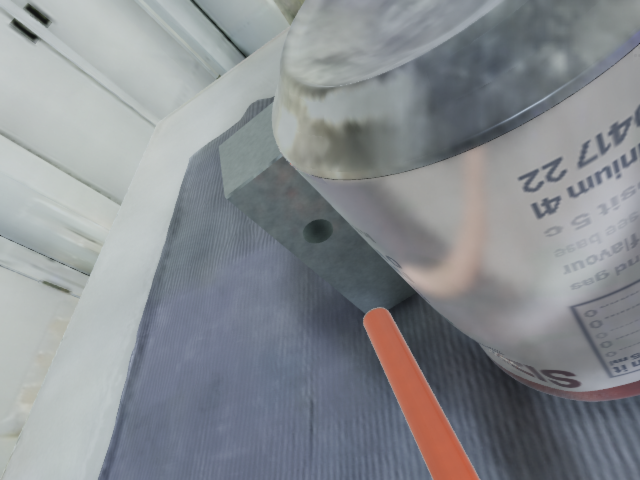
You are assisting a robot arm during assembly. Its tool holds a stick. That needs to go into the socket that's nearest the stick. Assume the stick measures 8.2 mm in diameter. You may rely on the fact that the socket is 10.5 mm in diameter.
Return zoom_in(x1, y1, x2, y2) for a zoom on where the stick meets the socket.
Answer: zoom_in(210, 150, 500, 440)
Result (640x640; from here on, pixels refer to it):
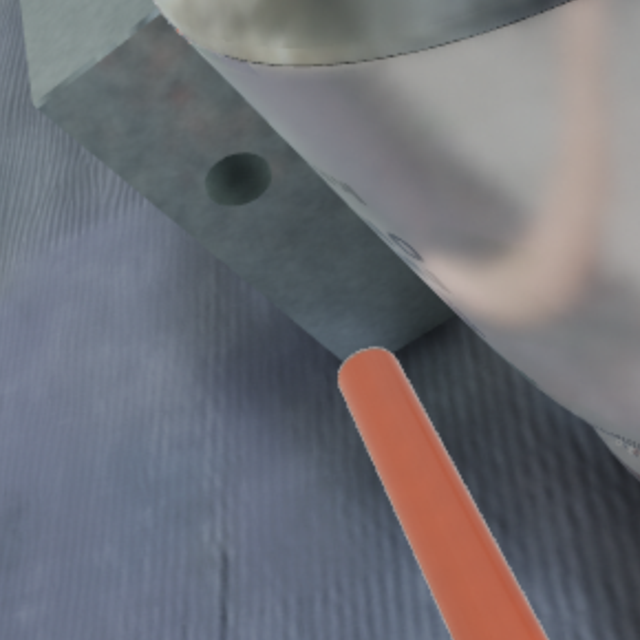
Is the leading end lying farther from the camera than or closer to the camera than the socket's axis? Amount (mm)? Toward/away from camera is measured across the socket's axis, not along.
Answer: Farther, 6.3 mm
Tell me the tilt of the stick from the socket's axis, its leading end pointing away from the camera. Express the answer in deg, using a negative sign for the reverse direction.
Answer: +9.2
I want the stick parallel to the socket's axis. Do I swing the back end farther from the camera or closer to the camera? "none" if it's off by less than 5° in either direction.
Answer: Farther
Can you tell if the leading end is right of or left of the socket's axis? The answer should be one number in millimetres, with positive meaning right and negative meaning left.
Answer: +7.0
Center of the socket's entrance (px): (238, 180)
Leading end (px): (367, 371)
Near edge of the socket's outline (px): (228, 156)
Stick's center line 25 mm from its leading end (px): (446, 531)
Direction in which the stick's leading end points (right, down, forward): [-0.22, -0.53, 0.82]
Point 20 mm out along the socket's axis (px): (272, 274)
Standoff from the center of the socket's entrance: 35.5 mm
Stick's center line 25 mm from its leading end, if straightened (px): (443, 553)
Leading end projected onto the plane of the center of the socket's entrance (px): (291, 191)
